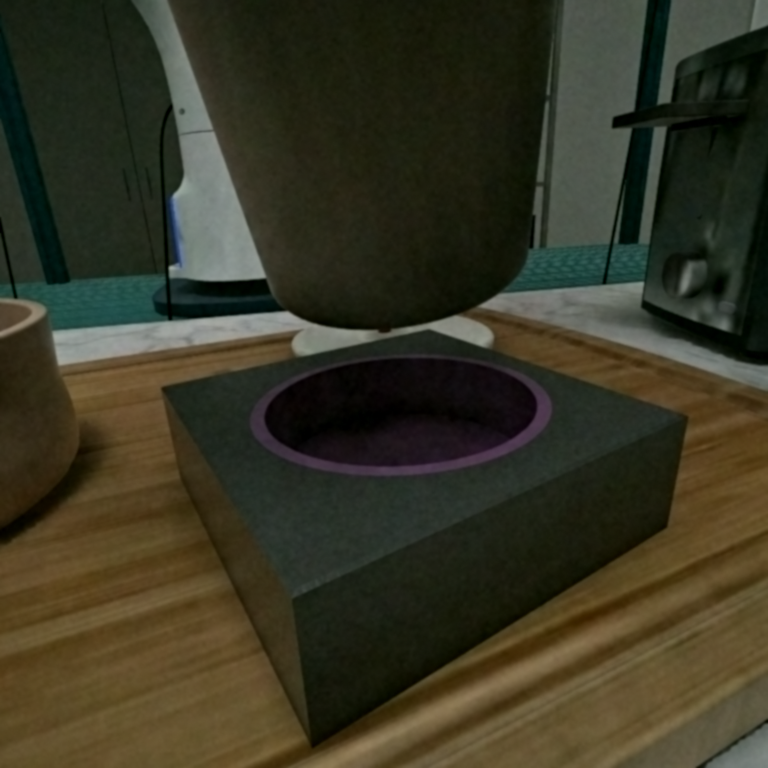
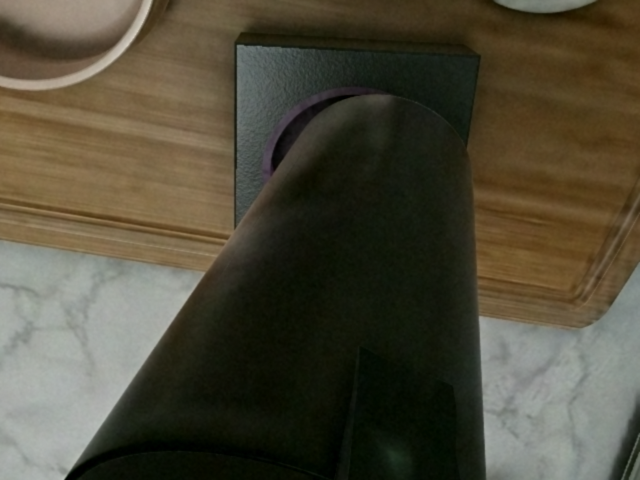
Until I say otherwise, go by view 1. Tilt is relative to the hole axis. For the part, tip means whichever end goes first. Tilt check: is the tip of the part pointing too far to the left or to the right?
right

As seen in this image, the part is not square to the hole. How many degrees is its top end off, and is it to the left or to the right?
5 degrees, to the left

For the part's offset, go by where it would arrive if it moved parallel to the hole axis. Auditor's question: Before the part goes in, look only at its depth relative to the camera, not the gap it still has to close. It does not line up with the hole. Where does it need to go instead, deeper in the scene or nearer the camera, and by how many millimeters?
Nearer the camera, 15.1 mm

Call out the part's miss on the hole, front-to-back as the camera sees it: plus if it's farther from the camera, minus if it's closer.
+15.1 mm

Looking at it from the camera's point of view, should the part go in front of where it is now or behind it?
front

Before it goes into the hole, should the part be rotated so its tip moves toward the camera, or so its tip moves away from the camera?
It should be rotated so its tip moves toward the camera.
